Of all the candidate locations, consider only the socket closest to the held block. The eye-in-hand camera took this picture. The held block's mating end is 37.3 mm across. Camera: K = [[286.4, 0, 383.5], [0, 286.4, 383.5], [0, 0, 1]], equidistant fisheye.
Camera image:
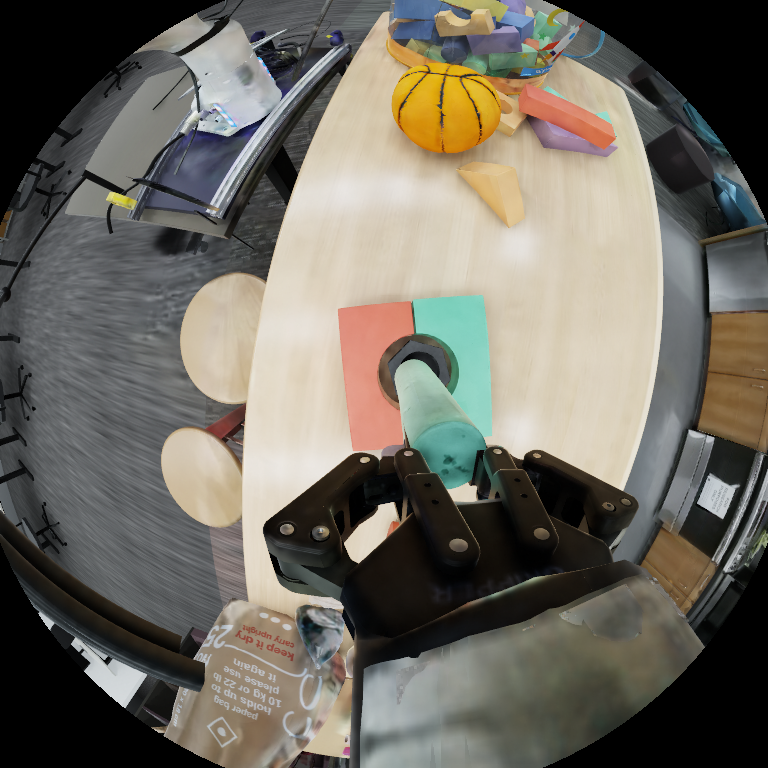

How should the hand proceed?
Swing the held block's tail end 9 degrees up in the image, pivoting on its leading end. Shift the held block 6.9 mm right and 5.2 mm up in the image. Then slide it straight in.
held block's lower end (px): (413, 378)
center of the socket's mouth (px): (419, 371)
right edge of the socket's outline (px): (439, 372)
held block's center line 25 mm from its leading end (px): (416, 384)
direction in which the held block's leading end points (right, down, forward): [-0.01, -0.26, 0.97]
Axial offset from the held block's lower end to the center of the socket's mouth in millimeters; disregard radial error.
Can't tell exactly from nearly end-on: roughly 3 to 33 mm. A side view would settle it.
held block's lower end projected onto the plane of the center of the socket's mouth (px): (412, 377)
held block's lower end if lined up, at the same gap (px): (420, 372)
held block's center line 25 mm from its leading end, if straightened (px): (415, 380)
